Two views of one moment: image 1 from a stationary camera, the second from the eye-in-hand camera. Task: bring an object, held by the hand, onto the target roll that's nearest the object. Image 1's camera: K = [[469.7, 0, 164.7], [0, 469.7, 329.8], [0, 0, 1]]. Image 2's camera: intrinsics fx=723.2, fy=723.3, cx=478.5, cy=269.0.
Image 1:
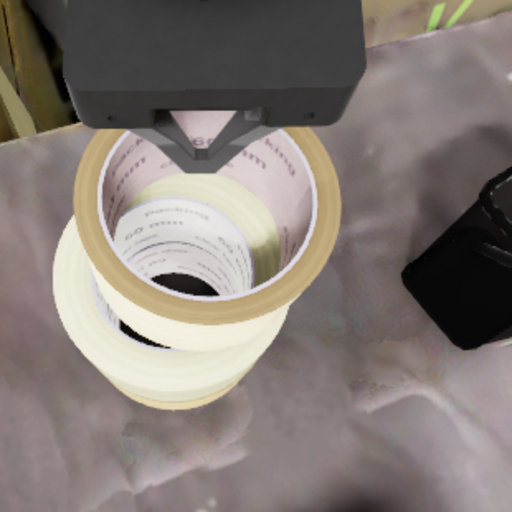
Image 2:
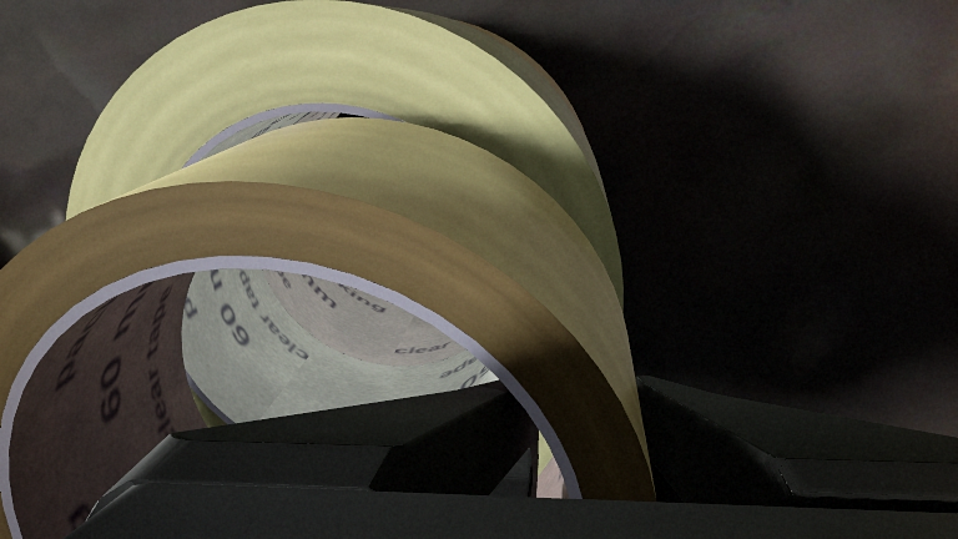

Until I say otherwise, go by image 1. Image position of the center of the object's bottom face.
(197, 247)
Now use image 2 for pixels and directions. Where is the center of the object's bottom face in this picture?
(373, 372)
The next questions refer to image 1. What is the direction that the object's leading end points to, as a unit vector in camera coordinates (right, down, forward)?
[-0.01, 0.23, 0.97]
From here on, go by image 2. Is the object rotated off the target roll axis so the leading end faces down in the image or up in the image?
Up
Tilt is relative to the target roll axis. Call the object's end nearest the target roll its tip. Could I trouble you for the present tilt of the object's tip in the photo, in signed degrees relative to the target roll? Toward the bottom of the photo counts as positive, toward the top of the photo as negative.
-2.4°
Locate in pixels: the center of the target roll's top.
(334, 302)
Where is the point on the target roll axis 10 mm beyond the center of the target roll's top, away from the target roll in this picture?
(318, 321)
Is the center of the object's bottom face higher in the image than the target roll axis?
No
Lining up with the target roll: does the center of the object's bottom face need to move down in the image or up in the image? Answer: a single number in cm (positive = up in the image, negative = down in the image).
1.09
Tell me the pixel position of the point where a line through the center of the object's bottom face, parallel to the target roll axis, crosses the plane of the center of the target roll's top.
(382, 355)
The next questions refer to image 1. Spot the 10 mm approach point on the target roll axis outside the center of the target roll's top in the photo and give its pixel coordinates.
(171, 262)
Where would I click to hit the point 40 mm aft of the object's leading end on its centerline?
(205, 203)
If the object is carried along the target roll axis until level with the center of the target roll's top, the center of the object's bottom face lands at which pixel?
(196, 253)
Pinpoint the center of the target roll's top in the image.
(172, 270)
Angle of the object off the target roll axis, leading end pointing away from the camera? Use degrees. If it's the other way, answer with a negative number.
0.5
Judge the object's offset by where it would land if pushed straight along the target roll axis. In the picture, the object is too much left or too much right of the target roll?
Too much right
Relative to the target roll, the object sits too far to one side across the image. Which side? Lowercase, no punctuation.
right
